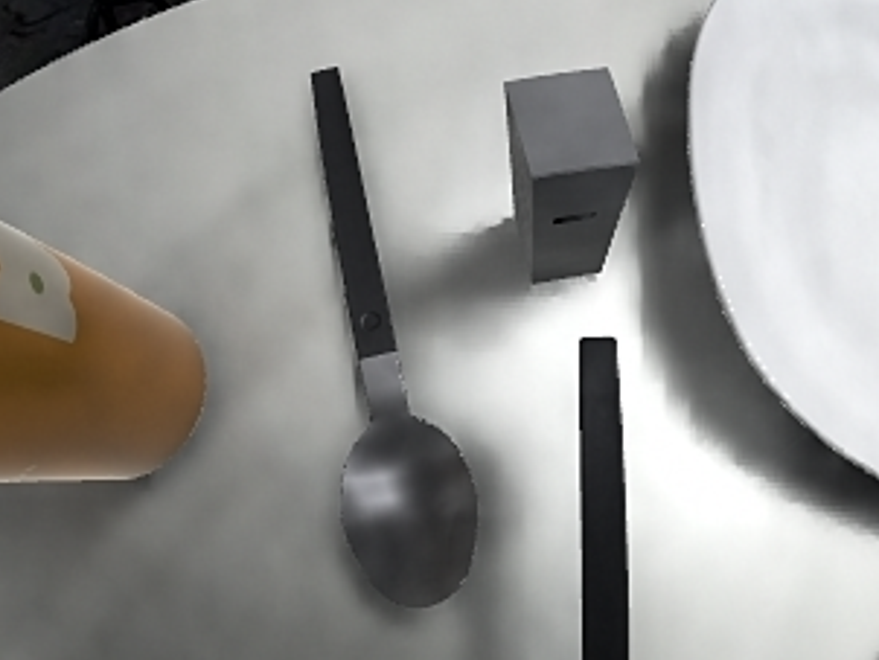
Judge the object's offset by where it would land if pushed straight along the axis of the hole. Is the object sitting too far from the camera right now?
No
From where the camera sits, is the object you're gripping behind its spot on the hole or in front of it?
In front
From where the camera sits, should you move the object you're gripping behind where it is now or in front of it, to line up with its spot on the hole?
Behind
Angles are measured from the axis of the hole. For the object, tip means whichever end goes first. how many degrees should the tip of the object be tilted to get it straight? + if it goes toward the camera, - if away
+4°
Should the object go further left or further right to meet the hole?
right
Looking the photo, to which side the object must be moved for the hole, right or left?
Right
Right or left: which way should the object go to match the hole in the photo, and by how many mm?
Right, 1.6 mm
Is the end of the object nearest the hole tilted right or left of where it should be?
right
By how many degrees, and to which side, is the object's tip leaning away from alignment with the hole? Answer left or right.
10 degrees, right
